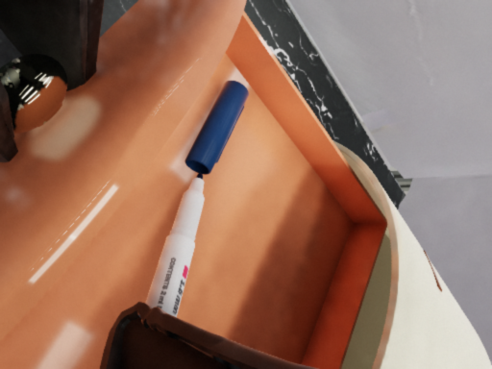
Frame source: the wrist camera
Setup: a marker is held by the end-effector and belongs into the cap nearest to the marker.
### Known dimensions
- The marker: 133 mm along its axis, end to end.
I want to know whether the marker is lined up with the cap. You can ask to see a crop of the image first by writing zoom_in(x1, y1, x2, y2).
zoom_in(130, 140, 240, 250)
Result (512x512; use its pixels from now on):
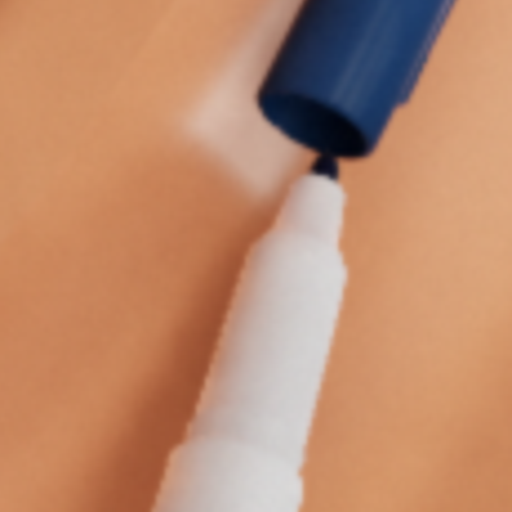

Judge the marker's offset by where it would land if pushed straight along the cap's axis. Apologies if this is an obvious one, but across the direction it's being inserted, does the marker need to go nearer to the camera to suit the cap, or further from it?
further

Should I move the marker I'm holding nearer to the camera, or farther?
I should move it farther.

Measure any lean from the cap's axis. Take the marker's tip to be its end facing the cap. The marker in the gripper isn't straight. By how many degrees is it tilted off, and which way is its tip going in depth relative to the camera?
21°, tip away from the camera

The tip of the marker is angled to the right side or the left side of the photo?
It is angled to the left side.
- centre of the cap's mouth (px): [314, 125]
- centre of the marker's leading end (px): [329, 154]
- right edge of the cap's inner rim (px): [366, 152]
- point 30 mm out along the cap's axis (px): [154, 443]
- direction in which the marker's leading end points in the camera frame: [0.13, -0.72, 0.68]
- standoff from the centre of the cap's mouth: 2.6 mm
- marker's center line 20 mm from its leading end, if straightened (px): [224, 366]
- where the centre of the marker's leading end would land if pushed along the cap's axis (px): [341, 129]
